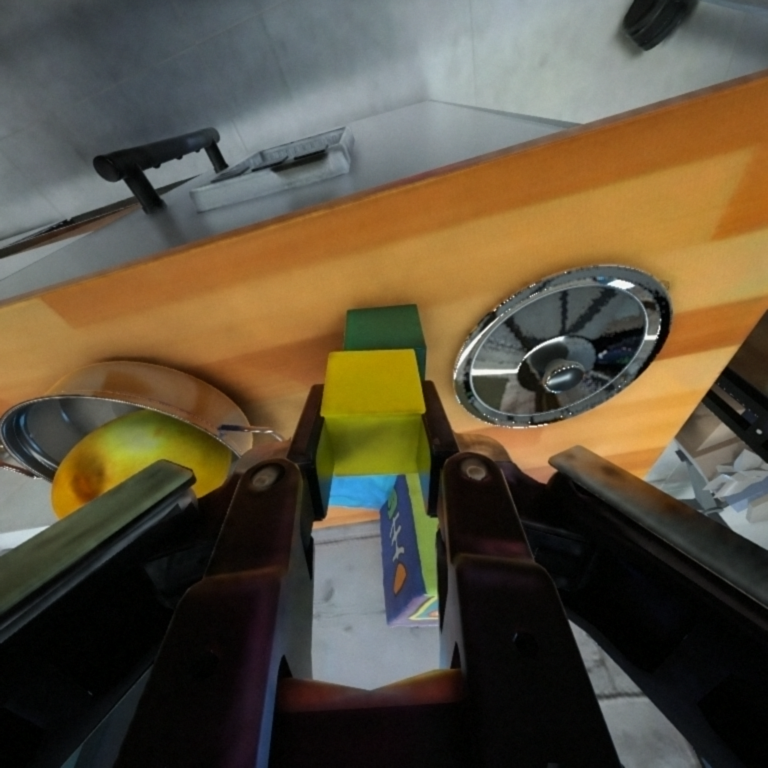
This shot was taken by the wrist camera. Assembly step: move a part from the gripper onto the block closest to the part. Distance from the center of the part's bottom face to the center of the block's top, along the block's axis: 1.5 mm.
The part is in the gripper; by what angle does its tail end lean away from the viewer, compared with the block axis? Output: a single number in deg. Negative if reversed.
-1.0
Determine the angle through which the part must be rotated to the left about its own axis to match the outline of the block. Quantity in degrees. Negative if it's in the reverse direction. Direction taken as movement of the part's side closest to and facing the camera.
2.5
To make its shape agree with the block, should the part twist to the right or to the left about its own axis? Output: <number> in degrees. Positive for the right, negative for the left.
-2.5
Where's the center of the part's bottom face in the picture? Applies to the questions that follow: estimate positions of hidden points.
(373, 383)
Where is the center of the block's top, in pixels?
(386, 381)
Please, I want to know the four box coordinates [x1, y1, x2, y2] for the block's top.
[341, 346, 427, 410]
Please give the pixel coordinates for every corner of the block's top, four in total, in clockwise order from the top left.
(341, 352), (427, 346), (424, 405), (352, 410)
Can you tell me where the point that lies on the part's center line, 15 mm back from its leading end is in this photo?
(374, 414)
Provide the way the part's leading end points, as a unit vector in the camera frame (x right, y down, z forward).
[-0.04, -0.68, 0.73]
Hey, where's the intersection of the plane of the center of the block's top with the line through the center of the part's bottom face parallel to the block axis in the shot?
(373, 380)
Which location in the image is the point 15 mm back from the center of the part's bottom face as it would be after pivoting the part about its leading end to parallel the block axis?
(374, 414)
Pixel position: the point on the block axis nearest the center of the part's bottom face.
(386, 384)
